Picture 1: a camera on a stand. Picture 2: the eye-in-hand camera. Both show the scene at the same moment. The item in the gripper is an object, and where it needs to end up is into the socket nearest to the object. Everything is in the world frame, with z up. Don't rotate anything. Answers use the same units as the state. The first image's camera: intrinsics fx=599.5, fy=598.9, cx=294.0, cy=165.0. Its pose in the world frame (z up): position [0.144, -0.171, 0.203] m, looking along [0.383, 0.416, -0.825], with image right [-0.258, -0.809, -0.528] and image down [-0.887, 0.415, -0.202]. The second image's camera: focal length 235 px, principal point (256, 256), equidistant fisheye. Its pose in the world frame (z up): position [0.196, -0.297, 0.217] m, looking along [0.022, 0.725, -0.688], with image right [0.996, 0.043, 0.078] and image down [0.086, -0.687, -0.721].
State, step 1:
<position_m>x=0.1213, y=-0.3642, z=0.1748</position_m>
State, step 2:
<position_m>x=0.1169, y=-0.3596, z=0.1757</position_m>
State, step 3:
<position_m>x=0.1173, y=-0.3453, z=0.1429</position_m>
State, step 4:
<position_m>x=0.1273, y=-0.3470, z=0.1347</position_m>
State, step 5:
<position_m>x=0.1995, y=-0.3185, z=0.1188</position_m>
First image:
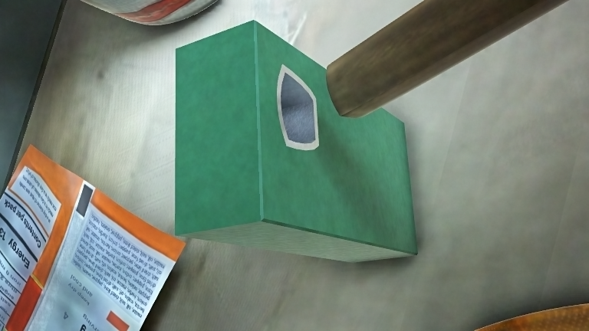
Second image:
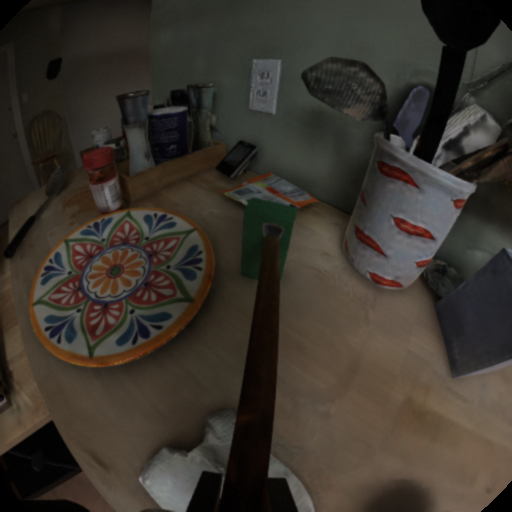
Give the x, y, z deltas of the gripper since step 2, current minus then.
x=0.0826, y=0.0411, z=-0.0569
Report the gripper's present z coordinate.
0.1188 m
